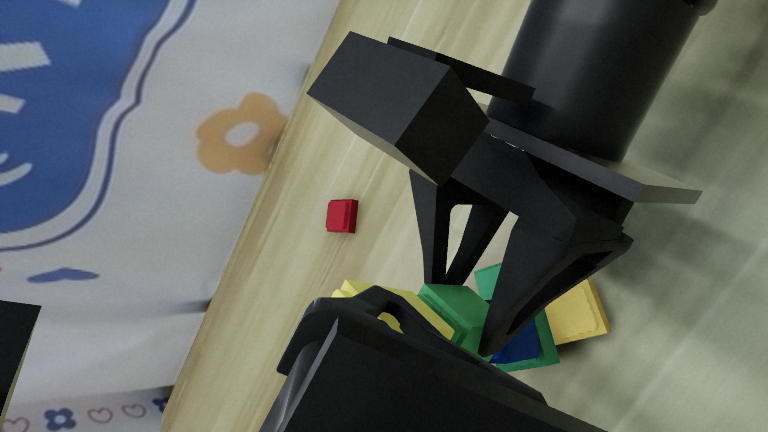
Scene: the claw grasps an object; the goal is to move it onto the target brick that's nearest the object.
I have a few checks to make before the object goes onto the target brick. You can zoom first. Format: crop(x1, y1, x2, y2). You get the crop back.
crop(290, 242, 480, 432)
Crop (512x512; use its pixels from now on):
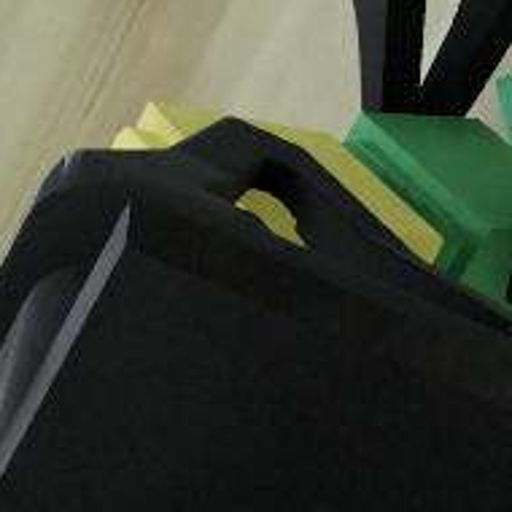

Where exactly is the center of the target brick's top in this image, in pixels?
(358, 244)

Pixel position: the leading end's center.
(344, 267)

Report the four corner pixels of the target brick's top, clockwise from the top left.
(345, 129), (454, 233), (372, 365), (274, 254)

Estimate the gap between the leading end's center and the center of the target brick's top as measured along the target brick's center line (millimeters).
4 mm

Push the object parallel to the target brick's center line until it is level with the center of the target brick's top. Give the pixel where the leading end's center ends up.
(357, 265)

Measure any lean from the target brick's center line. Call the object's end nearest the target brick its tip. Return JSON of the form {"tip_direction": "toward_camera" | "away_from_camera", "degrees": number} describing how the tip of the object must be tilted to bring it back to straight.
{"tip_direction": "away_from_camera", "degrees": 7}

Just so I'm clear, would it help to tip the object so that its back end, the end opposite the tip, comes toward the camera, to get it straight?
Yes

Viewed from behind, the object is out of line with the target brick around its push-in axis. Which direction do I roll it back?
Clockwise

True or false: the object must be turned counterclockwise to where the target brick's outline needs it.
False

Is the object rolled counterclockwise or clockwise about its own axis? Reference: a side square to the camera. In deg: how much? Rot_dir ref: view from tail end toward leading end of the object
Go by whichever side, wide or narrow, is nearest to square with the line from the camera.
clockwise, 31°

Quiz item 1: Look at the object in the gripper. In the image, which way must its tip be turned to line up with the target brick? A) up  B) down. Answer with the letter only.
A

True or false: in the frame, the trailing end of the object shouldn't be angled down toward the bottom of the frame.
False
